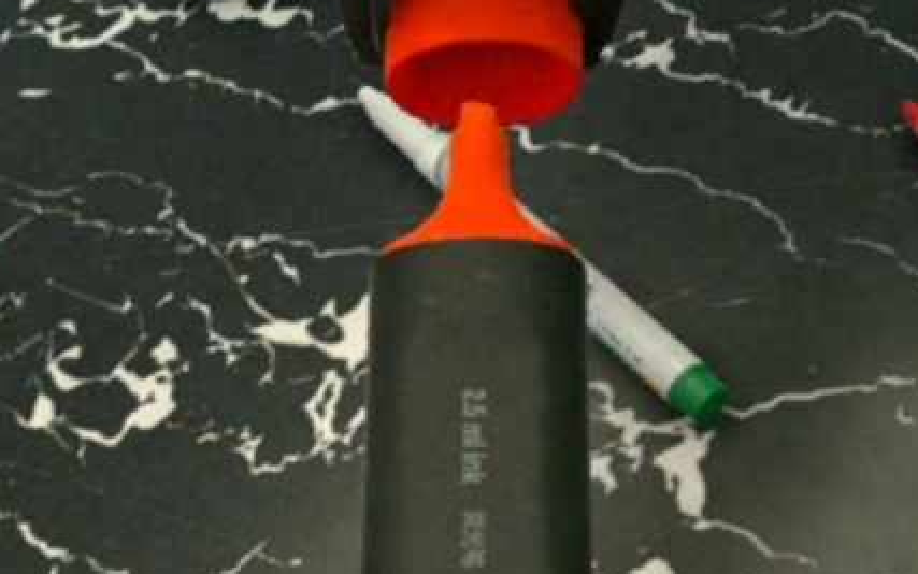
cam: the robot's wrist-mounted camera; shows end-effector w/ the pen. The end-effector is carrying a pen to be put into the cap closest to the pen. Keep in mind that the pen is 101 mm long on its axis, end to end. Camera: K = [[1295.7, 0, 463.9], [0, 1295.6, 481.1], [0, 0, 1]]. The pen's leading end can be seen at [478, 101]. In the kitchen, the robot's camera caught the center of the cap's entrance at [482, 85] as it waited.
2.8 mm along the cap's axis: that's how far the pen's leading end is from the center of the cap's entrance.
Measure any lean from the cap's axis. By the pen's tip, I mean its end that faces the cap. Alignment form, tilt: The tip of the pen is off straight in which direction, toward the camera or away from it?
The tip is off straight by 5° toward the camera.

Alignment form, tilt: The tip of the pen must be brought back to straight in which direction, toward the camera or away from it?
The tip must be brought back 5° away from the camera.

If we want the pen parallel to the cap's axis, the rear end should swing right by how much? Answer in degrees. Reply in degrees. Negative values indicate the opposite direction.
-1

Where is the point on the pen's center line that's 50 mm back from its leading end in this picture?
[476, 436]

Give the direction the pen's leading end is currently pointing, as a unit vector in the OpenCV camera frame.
[0.01, -0.92, 0.39]

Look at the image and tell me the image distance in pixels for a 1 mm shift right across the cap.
7.3

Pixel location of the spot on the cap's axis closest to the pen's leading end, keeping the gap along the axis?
[482, 100]

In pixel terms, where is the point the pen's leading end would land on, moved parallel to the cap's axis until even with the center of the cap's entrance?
[478, 86]
